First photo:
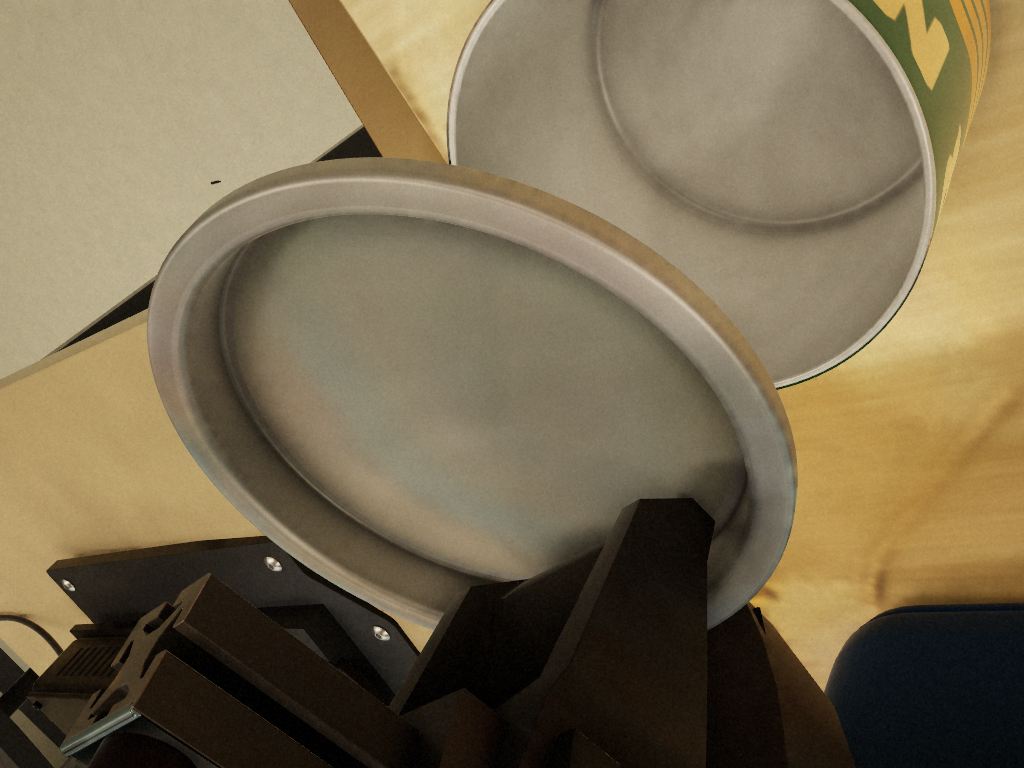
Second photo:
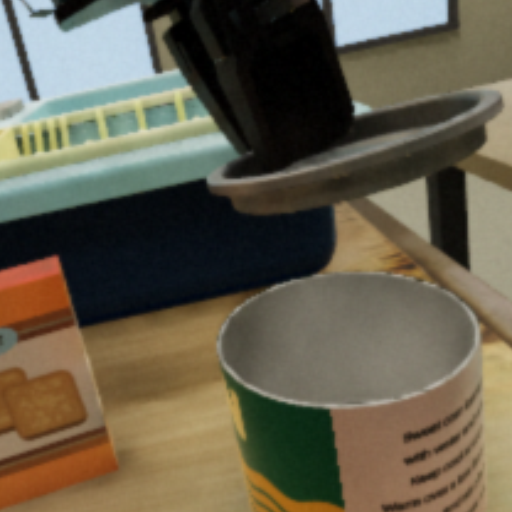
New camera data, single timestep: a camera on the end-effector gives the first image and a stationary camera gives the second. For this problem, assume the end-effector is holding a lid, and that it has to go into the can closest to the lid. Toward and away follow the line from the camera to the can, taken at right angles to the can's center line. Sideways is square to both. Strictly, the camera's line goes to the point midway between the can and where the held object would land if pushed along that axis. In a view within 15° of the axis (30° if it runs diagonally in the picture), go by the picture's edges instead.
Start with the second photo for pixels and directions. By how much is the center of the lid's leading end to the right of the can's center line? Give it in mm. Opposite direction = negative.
7.2

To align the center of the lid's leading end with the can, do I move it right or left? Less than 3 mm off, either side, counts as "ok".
left

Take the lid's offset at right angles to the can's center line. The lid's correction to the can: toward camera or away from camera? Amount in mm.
Toward camera, 4.1 mm.

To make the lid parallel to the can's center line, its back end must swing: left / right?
right

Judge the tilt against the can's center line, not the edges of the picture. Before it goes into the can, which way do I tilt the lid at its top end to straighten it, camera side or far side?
Camera side
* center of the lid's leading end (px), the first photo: (477, 406)
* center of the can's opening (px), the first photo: (664, 194)
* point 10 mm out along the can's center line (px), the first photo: (635, 232)
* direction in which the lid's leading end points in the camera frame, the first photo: [0.30, -0.67, 0.68]
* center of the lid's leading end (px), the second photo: (351, 170)
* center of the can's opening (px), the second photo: (340, 327)
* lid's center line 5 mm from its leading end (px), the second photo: (346, 150)
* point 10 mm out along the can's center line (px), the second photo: (335, 292)
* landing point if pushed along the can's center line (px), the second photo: (368, 316)
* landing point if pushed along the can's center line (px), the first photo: (620, 225)

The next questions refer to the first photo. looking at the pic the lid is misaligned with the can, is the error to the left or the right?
to the left
